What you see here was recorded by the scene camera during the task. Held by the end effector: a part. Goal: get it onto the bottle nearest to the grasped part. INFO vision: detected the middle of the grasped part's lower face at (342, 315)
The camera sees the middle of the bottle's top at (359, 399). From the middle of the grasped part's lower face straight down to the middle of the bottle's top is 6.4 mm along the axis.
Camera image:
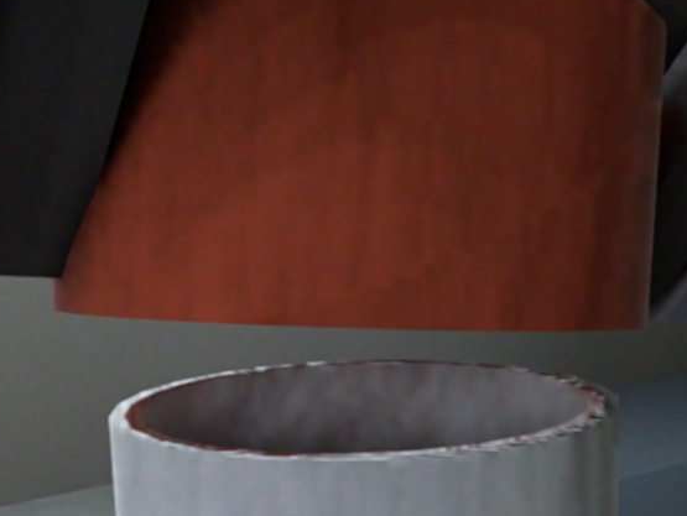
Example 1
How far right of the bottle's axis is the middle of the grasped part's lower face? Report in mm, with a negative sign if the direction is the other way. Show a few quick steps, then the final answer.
Bottom at (342, 315), bottle at (359, 399)
Gap along the axis ≈ 6.4 mm
Pushed straight on, it lands at (345, 405)
Its miss has a component of 14.0 px left
Scale that way ≈ 14.06 px/mm
Offset = 14.0 / 14.06 = 1.0 mm
Final answer: -1.0
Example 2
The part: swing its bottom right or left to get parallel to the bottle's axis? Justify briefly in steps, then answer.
Bottom at (342, 315)
20 mm back along its center line: (353, 20)
If it were straight, that would be at (333, 15)
The difference has a component of 19.7 px right
At about 15.01 px/mm, that's 19.7 / 15.01 = 1.3 mm
Its top leans asin(1.3 / 20) = 4° that way, so its bottom points left
Final answer: right
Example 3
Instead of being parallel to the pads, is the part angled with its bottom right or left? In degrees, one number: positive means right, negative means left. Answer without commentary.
1
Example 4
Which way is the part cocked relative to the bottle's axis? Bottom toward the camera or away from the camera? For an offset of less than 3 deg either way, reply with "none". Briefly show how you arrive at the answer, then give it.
If it were straight, the part would be seen about 83° from end-on
It's seen about 88° from end-on
Its top leans 88 - 83 = 5° away from the camera, so its bottom points toward the camera
Final answer: toward
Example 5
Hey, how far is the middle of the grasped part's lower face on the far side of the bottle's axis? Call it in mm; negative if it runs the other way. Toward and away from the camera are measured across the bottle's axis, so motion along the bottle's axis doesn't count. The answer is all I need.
-1.9
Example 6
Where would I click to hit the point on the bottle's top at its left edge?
(112, 406)
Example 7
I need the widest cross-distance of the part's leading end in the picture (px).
594
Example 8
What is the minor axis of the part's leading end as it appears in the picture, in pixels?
21
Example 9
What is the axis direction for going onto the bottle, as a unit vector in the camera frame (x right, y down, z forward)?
[0.05, 0.98, 0.19]
